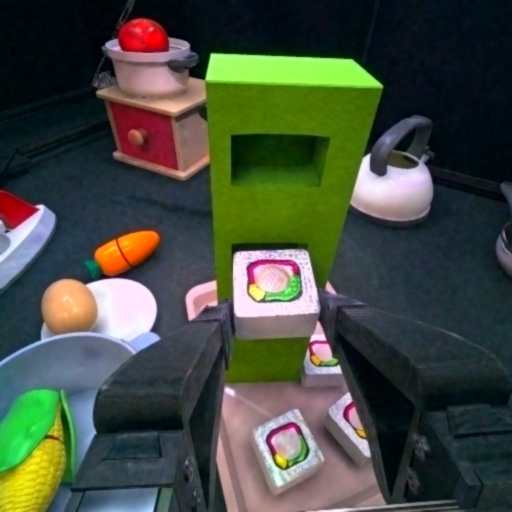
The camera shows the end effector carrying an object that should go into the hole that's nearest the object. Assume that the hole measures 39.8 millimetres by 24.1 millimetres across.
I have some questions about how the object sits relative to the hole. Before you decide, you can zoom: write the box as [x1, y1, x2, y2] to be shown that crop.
[190, 200, 330, 340]
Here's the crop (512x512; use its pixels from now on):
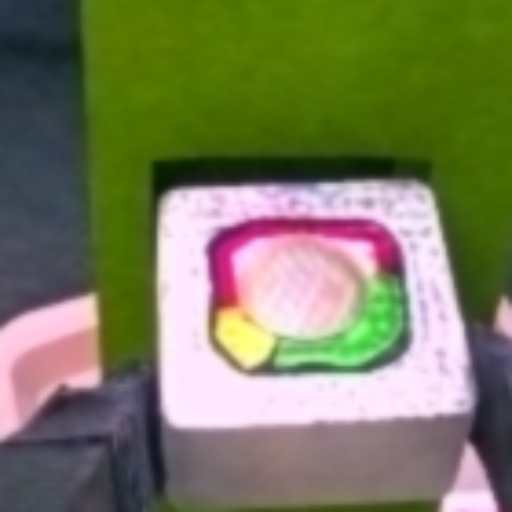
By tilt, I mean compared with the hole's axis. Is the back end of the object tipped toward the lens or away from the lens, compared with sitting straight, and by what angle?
Away from the lens, 4.6°
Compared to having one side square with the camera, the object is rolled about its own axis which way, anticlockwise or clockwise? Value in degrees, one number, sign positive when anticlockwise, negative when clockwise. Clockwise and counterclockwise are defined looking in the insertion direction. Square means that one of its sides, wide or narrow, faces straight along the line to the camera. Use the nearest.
-6.5
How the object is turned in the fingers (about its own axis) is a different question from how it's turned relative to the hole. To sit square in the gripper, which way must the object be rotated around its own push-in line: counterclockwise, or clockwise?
It must be rotated counterclockwise, by 2.5 degrees.
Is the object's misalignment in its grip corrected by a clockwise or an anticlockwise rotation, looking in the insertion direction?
Anticlockwise
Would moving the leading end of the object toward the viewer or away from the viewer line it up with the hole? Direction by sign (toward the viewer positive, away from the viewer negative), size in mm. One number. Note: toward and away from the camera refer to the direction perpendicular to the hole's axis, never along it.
-3
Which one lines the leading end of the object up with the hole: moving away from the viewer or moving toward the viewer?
Away
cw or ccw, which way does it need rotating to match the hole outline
cw
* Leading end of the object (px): [291, 231]
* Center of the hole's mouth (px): [287, 218]
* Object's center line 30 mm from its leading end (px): [311, 413]
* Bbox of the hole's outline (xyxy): [151, 155, 434, 276]
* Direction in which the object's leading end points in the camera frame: [-0.06, -0.74, 0.67]
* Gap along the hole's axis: 6 mm
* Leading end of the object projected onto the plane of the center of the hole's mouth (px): [287, 202]
